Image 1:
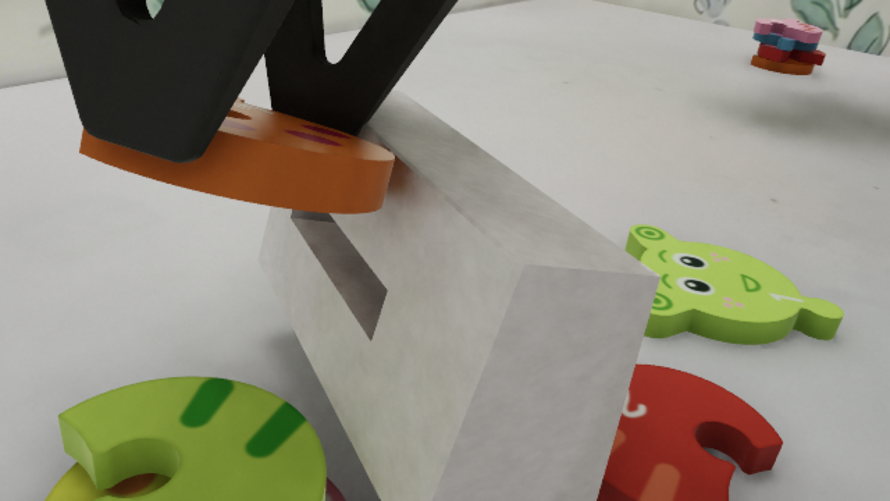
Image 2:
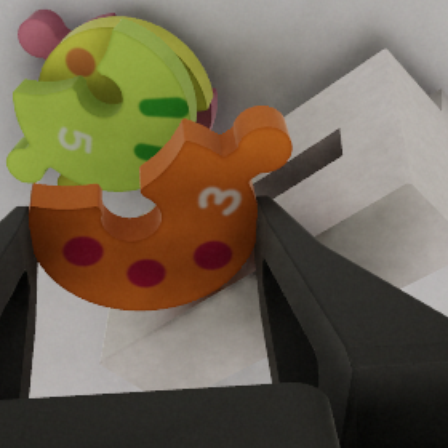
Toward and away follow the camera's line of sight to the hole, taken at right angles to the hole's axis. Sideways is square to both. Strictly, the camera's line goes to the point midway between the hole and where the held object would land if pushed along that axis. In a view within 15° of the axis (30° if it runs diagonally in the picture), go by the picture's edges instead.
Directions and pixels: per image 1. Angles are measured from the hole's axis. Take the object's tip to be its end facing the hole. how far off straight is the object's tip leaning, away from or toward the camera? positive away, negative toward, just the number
-7°
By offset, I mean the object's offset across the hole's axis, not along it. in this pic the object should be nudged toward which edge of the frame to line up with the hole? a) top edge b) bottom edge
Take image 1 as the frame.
b
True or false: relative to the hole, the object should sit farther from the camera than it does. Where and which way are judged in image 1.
True
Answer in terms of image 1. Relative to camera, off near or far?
Near
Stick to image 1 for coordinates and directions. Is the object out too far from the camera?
No
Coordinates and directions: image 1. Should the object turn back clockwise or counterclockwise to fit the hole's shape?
clockwise
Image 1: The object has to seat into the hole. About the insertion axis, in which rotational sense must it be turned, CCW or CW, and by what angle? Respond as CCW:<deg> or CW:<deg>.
CW:9
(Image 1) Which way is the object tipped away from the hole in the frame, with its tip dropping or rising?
dropping
